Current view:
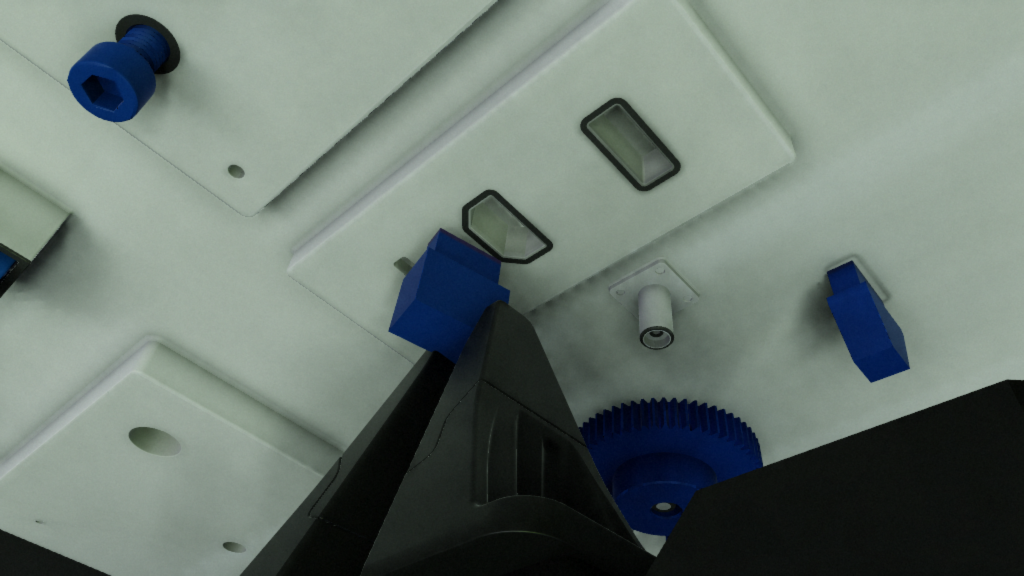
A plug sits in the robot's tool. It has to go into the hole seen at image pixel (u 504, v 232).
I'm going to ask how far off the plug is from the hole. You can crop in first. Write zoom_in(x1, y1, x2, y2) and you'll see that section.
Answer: zoom_in(340, 150, 600, 410)
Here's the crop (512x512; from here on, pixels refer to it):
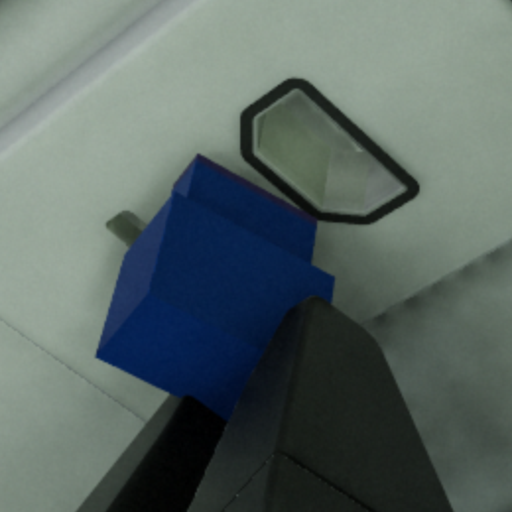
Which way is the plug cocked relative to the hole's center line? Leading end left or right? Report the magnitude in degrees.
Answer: 0 degrees
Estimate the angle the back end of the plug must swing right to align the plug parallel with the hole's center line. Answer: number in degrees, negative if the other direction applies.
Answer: 0
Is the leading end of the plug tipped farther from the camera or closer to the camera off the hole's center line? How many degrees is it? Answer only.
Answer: Farther, 1 degree
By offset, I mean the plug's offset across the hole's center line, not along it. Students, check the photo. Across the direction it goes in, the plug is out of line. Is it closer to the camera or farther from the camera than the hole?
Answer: Farther
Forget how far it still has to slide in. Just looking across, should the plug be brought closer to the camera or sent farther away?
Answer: closer
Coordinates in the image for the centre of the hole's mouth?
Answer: (323, 161)
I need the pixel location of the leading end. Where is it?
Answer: (241, 207)
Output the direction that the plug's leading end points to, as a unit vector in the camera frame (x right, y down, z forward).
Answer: [0.09, -0.69, 0.72]
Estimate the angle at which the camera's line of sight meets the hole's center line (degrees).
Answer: 40 degrees
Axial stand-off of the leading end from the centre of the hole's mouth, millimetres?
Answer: 5.5 mm
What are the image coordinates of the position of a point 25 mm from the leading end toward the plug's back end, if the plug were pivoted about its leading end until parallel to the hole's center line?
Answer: (209, 362)
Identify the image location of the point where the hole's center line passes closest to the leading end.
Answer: (318, 192)
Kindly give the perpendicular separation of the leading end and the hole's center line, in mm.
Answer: 9.7 mm
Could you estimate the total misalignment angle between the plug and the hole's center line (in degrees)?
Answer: 1 degree
